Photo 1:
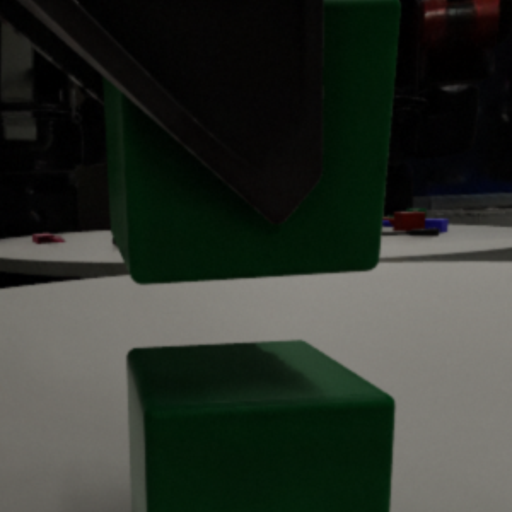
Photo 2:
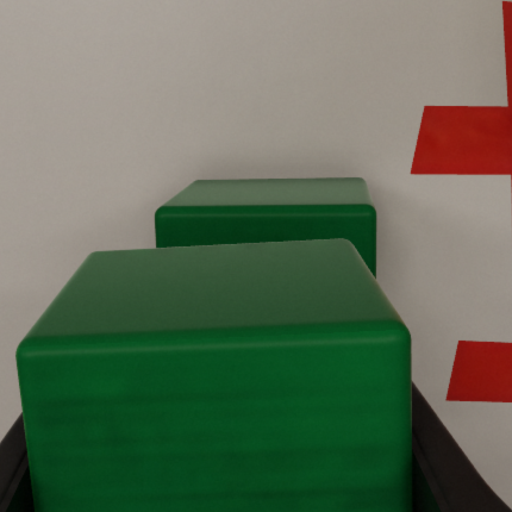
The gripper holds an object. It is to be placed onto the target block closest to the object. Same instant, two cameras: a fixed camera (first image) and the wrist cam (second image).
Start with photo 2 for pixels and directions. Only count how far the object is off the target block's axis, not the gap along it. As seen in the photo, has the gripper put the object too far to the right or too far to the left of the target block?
It has put it too far to the left.
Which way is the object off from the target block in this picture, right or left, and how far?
Left, 3.8 mm
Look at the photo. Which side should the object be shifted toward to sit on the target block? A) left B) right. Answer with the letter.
B
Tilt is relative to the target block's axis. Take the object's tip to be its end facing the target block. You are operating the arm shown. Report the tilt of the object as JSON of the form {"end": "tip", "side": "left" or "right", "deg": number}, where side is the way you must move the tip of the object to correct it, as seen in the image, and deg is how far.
{"end": "tip", "side": "right", "deg": 8}
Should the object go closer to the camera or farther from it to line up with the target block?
Closer
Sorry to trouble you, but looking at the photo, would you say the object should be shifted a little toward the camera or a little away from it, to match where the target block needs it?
toward
